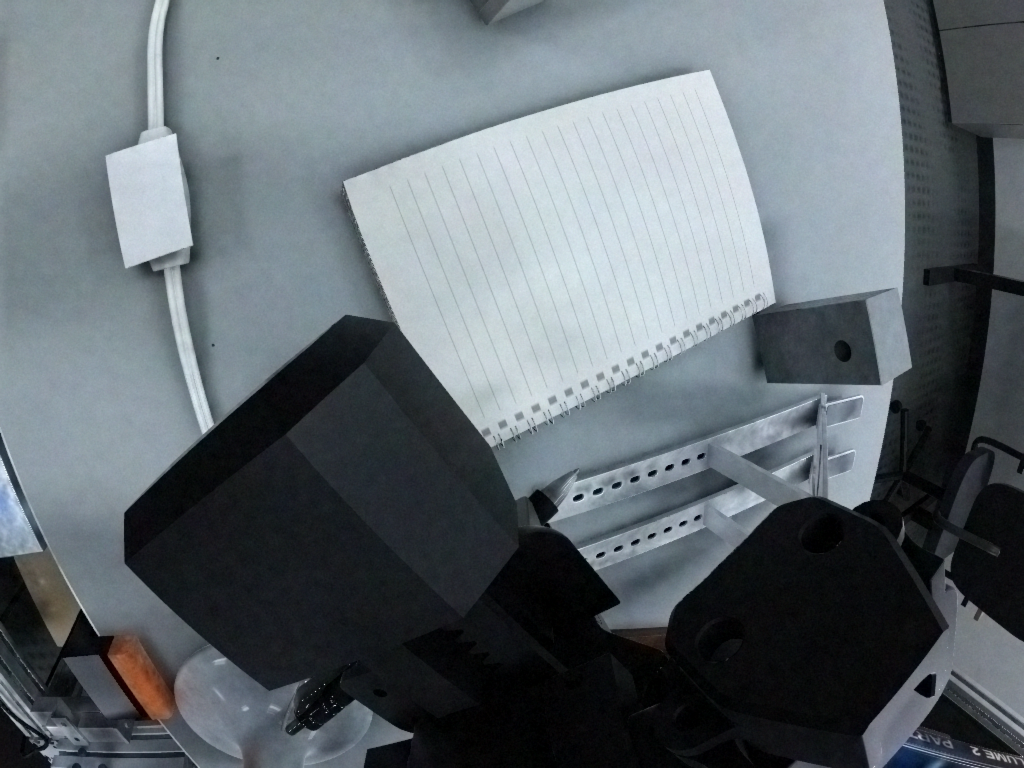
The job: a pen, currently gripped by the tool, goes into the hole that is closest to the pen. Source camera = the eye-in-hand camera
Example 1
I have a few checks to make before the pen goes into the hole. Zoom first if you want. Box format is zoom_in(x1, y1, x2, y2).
zoom_in(454, 100, 1024, 670)
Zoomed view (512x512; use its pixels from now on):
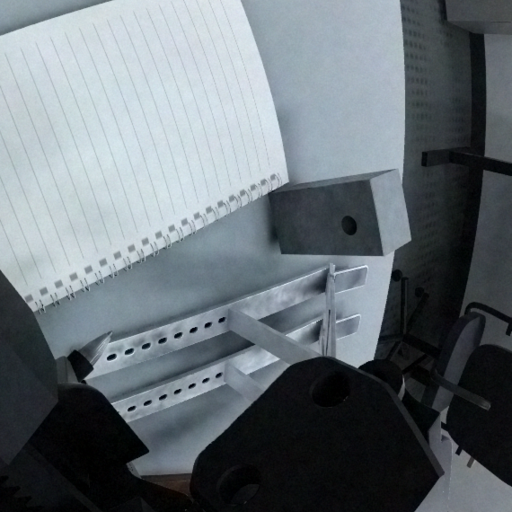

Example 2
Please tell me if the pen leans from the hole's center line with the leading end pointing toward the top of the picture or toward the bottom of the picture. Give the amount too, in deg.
up, 23.7°

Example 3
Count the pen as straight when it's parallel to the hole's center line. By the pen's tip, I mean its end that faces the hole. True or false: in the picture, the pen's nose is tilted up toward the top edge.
True

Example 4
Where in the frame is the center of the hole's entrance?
[349, 225]

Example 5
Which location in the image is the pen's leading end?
[112, 330]

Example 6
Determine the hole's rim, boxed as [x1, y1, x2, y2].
[341, 215, 356, 235]

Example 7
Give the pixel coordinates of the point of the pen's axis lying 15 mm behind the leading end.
[87, 356]

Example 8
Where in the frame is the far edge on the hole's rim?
[342, 228]

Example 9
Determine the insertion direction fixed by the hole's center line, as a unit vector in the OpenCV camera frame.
[0.93, -0.29, 0.24]

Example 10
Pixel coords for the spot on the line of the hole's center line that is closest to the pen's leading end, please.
[110, 325]

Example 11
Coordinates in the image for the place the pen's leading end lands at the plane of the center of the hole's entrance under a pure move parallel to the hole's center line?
[350, 229]
